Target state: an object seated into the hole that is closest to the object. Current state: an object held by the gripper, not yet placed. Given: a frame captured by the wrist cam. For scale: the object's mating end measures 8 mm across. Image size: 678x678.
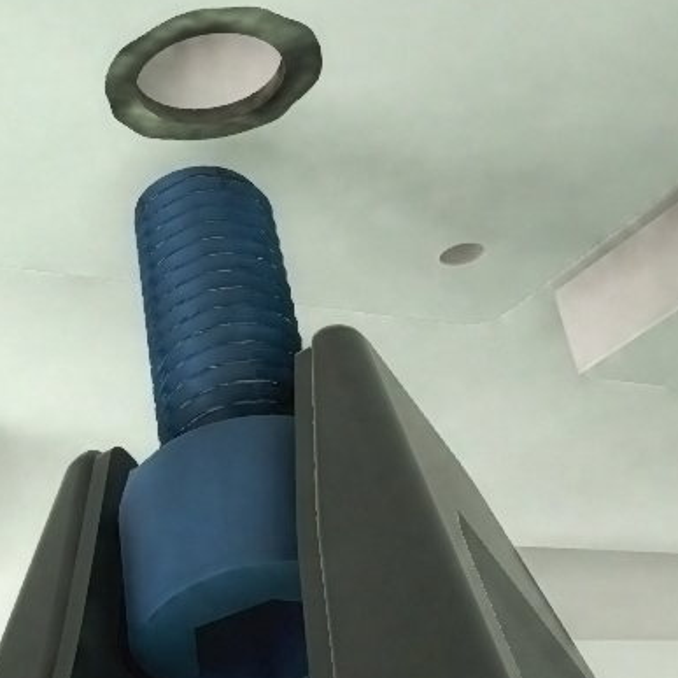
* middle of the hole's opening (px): (210, 80)
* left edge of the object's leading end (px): (133, 228)
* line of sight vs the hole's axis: 54°
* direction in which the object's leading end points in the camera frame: [-0.09, -0.65, 0.75]
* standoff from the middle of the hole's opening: 8 mm
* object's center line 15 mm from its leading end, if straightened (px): (242, 457)
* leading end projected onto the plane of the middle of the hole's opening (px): (185, 110)
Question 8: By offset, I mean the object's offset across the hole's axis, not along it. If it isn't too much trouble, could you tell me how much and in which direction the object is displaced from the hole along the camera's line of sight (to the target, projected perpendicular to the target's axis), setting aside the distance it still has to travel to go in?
3 mm away from the camera
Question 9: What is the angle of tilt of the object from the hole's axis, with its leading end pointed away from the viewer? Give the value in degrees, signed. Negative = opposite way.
17
